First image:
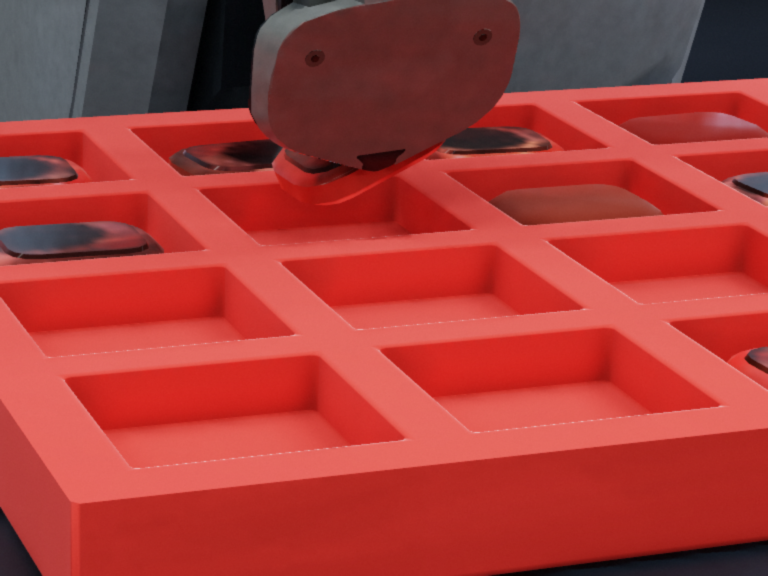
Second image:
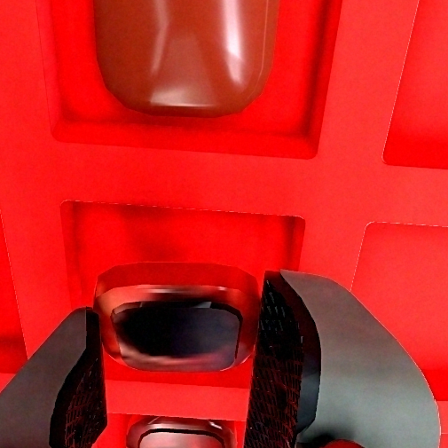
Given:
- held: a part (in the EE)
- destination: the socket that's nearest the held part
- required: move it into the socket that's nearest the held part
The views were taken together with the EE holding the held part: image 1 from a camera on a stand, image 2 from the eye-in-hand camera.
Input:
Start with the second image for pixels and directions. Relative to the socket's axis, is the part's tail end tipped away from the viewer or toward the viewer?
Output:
Away
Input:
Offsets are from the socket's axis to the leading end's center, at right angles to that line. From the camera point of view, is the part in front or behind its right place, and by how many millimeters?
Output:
In front, 9 mm
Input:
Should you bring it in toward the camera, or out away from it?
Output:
Out away from it
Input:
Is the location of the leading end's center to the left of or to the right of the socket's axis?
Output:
Left
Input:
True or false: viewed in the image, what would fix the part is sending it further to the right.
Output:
True
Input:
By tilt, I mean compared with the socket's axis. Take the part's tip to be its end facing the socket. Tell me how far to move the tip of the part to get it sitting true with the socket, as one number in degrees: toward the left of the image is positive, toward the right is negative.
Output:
-2°
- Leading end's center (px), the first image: (368, 164)
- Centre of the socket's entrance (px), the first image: (332, 208)
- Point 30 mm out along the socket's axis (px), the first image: (335, 82)
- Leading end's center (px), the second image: (178, 302)
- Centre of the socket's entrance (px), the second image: (181, 306)
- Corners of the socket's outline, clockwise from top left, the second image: (58, 201), (310, 212), (278, 390), (77, 381)
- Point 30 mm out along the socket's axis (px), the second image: (175, 401)
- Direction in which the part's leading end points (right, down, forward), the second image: [0.01, -0.89, 0.46]
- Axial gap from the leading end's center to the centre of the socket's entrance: 10 mm
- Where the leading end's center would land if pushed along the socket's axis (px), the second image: (180, 275)
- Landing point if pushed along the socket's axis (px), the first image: (367, 205)
